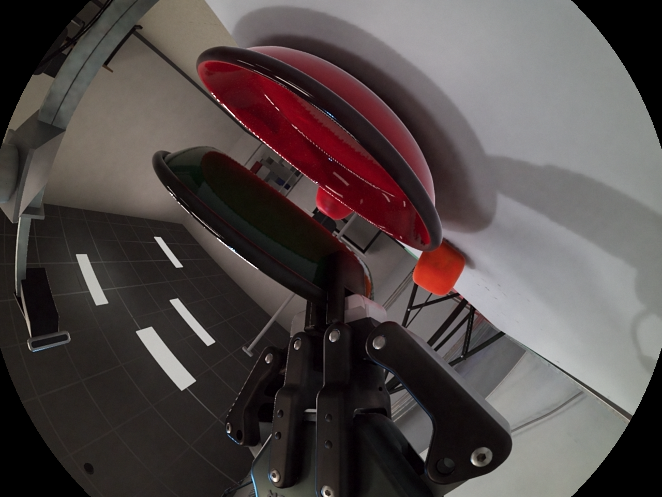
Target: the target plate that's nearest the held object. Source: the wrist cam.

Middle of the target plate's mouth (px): [310, 161]
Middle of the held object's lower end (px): [290, 205]
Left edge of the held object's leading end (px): [216, 149]
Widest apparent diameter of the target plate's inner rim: 287 px
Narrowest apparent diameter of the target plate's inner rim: 56 px
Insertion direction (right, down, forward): [0.62, -0.78, -0.09]
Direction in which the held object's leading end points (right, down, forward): [0.61, -0.79, -0.01]
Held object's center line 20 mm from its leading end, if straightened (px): [276, 224]
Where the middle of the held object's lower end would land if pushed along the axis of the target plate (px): [319, 168]

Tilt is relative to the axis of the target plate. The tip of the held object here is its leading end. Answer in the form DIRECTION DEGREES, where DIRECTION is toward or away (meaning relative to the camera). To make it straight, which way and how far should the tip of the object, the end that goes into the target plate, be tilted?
toward 5
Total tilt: 5°
